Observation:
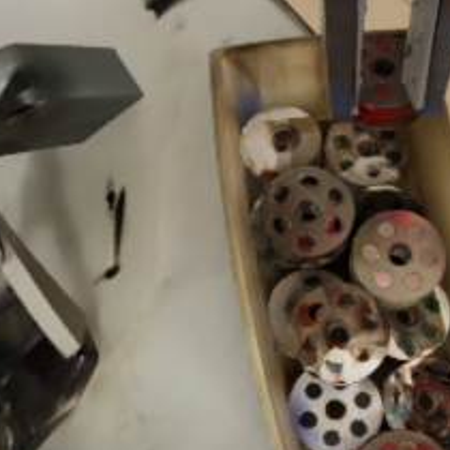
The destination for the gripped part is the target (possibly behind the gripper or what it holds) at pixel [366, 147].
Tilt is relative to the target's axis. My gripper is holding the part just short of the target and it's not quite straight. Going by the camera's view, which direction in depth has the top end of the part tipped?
Away from the camera

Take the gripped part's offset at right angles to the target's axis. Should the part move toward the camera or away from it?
toward
